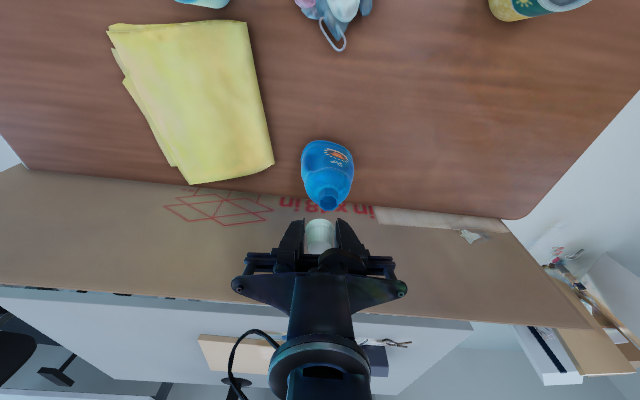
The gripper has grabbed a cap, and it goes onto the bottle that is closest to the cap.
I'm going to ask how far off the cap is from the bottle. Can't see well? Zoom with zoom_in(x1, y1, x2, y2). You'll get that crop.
zoom_in(270, 170, 370, 270)
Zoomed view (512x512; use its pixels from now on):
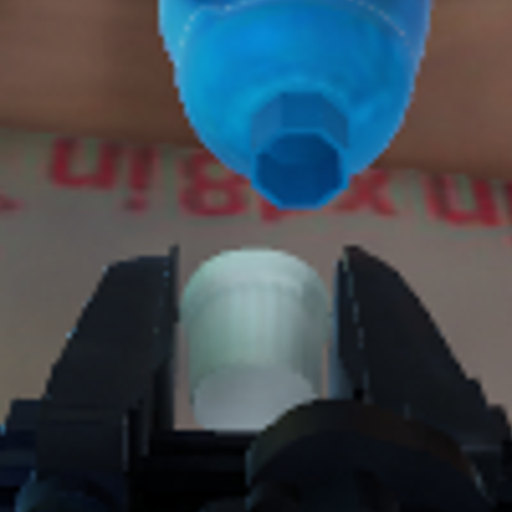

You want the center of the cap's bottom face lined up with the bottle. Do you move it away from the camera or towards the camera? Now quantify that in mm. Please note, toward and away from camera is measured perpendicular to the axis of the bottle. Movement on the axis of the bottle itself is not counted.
8.3 mm towards

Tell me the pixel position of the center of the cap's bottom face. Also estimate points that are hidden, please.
(255, 301)

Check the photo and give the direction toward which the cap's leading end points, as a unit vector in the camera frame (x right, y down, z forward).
[0.01, -0.58, 0.81]

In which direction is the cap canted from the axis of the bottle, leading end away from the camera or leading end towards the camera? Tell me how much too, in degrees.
0°

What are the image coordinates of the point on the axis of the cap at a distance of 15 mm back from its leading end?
(255, 365)

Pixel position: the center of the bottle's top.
(300, 169)

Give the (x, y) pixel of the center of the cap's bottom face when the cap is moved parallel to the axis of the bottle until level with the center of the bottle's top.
(259, 203)

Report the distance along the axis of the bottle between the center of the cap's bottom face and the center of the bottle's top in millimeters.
28.1 mm

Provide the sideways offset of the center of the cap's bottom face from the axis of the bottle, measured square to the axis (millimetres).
11.5
